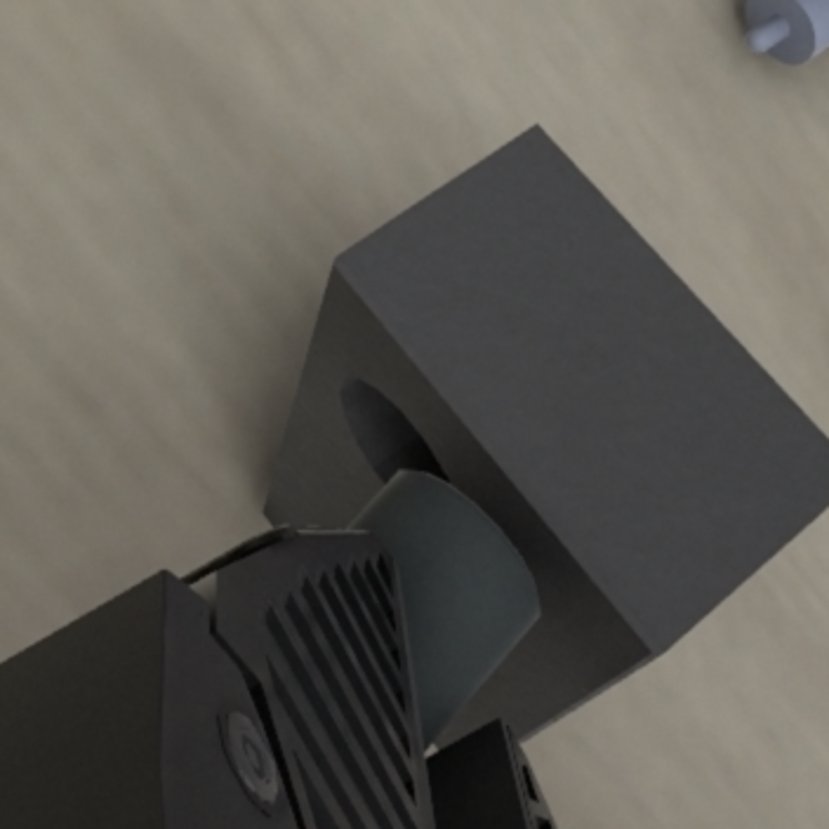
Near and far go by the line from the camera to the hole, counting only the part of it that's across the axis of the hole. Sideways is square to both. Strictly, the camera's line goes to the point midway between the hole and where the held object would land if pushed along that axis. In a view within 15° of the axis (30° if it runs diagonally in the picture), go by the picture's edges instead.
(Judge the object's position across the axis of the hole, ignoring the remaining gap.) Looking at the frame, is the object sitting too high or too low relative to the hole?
Too low
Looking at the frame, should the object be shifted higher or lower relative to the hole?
Higher
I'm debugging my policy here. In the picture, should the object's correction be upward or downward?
Upward
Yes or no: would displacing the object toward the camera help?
No
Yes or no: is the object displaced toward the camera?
Yes
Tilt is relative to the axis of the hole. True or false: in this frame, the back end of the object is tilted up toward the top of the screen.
False
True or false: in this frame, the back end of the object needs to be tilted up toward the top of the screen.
True
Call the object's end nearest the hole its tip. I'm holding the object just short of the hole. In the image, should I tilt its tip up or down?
Down
